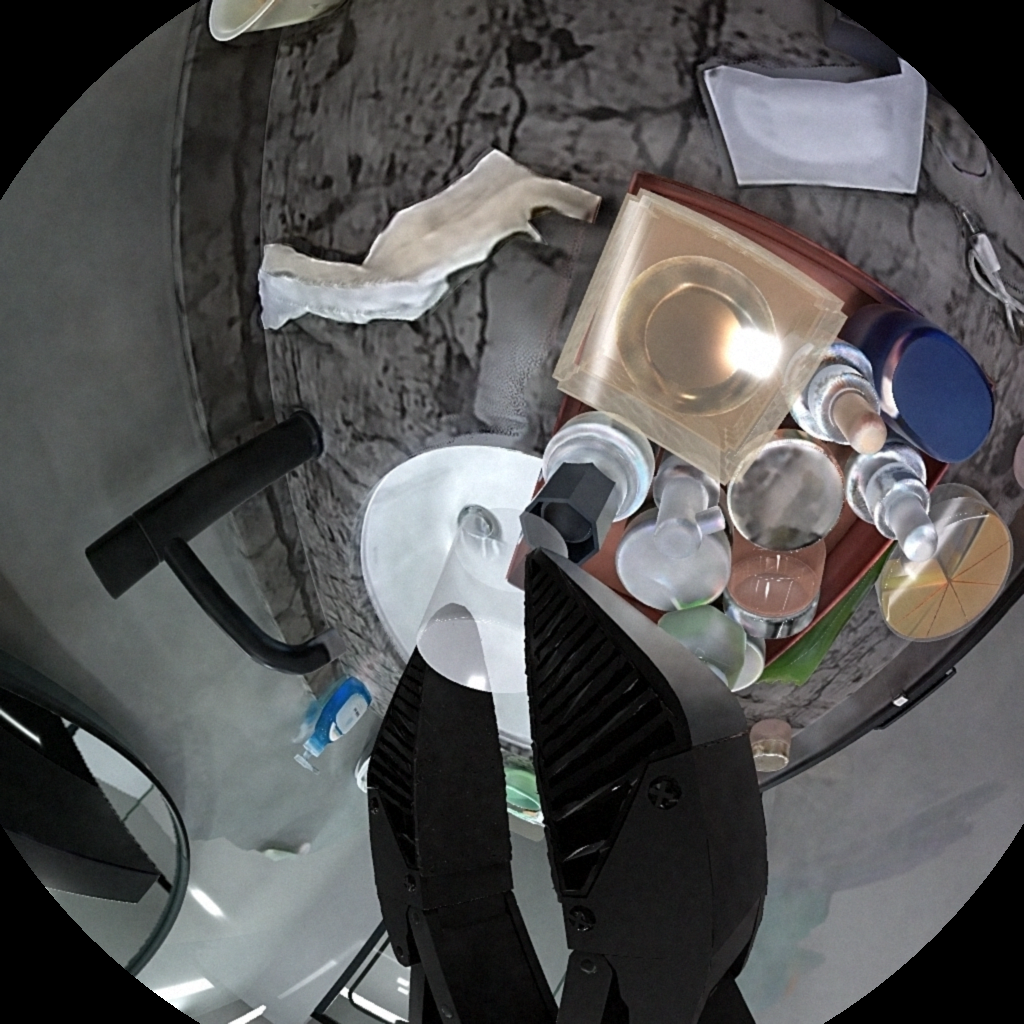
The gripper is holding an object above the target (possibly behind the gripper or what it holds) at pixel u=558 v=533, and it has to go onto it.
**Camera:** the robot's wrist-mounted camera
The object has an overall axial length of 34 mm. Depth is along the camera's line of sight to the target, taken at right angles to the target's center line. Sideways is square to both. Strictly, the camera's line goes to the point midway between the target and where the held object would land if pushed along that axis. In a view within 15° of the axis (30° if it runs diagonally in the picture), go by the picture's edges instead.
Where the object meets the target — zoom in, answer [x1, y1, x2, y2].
[290, 440, 610, 760]
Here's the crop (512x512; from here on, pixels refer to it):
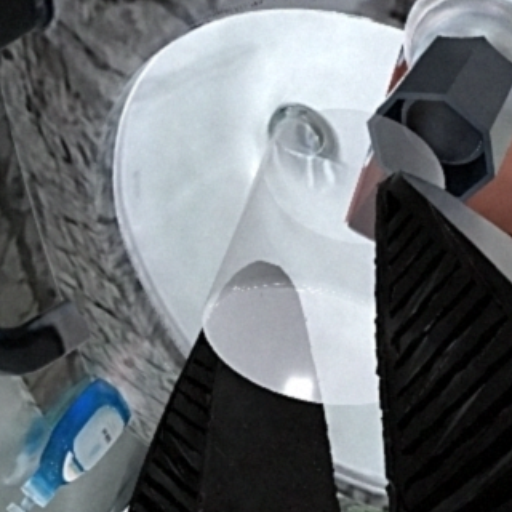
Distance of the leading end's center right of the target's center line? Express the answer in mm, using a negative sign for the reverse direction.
-8
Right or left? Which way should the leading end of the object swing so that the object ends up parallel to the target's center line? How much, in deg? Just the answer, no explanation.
16 deg right
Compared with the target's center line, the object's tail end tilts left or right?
Right
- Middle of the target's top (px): (429, 149)
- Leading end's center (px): (352, 182)
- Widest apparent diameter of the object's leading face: 184 px
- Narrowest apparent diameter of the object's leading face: 131 px
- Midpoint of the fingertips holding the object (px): (330, 225)
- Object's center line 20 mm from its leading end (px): (330, 274)
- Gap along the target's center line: 16 mm
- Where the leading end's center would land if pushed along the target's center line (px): (389, 131)
